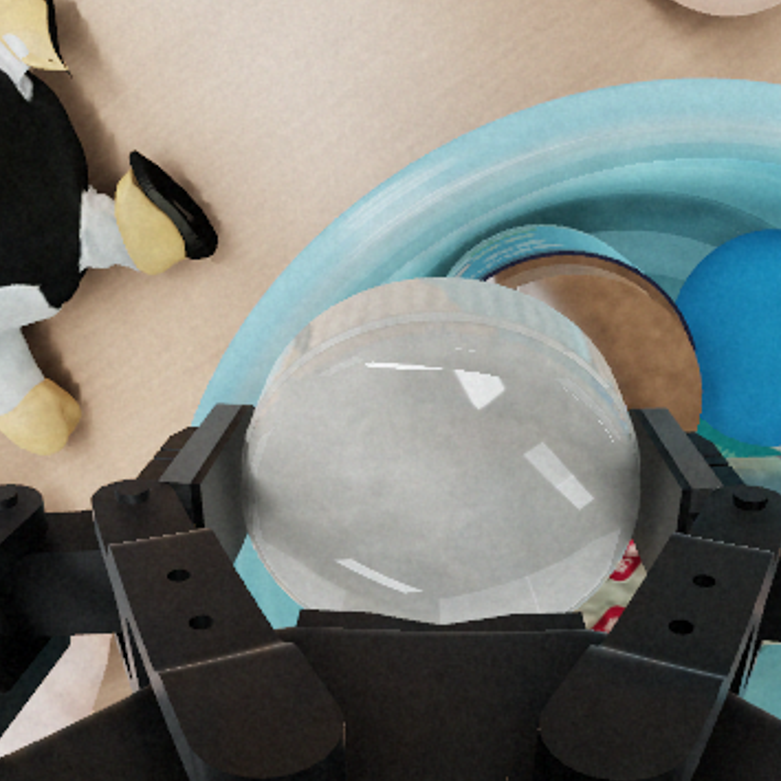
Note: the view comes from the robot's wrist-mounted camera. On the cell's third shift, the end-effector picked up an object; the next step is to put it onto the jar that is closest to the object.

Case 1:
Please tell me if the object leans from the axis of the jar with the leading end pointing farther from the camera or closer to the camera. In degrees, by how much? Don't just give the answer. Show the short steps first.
If it were straight, the object would be seen about 23° from end-on
It's seen about 34° from end-on
Its back end leans 34 - 23 = 11° farther from the camera, so its leading end points closer to the camera
Final answer: closer, 11°

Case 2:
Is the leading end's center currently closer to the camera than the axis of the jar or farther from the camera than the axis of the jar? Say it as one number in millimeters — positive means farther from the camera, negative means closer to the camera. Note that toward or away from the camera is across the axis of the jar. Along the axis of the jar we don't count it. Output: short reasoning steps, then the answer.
Leading end at [440, 446], jar at [570, 409]
Gap along the axis ≈ 28.5 mm
Pushed straight on, it lands at [442, 397]
Its miss has a component of 37.4 px closer to the camera
Scale that way ≈ 4.17 px/mm
Offset = 37.4 / 4.17 = 9.0 mm
Final answer: -9.0

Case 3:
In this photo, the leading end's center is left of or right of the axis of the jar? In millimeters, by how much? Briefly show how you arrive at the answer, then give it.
Leading end at [440, 446], jar at [570, 409]
Gap along the axis ≈ 28.5 mm
Pushed straight on, it lands at [442, 397]
Its miss has a component of 123.6 px left
Scale that way ≈ 4.48 px/mm
Offset = 123.6 / 4.48 = 27.6 mm
Final answer: left, 27.6 mm

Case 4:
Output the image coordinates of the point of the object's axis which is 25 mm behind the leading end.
[440, 531]

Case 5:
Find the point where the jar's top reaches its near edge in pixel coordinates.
[546, 276]

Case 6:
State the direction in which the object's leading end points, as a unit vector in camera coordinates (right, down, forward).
[0.02, -0.33, 0.94]

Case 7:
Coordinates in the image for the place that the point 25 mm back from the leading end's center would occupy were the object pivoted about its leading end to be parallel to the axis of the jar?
[438, 506]

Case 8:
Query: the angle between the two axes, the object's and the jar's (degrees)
11°
